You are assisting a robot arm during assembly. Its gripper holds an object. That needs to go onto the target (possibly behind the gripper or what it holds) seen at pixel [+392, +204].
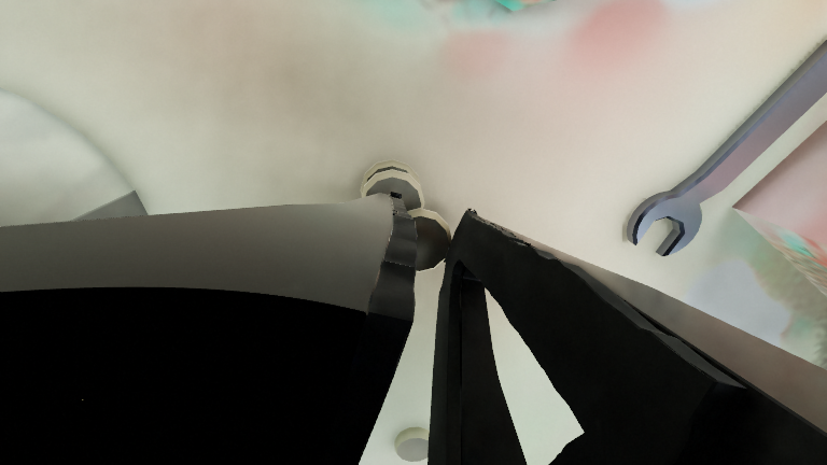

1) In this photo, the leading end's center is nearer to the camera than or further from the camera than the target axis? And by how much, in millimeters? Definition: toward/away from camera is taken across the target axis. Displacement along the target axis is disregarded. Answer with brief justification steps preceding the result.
Leading end at [418, 237], target at [392, 204]
Gap along the axis ≈ 2.4 mm
Pushed straight on, it lands at [418, 234]
Its miss has a component of 31.8 px further from the camera
Scale that way ≈ 3.62 px/mm
Offset = 31.8 / 3.62 = 8.8 mm
=> Further, 8.8 mm
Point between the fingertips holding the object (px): [424, 226]
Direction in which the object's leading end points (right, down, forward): [-0.04, -0.33, 0.94]
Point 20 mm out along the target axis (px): [393, 239]
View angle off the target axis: 20°
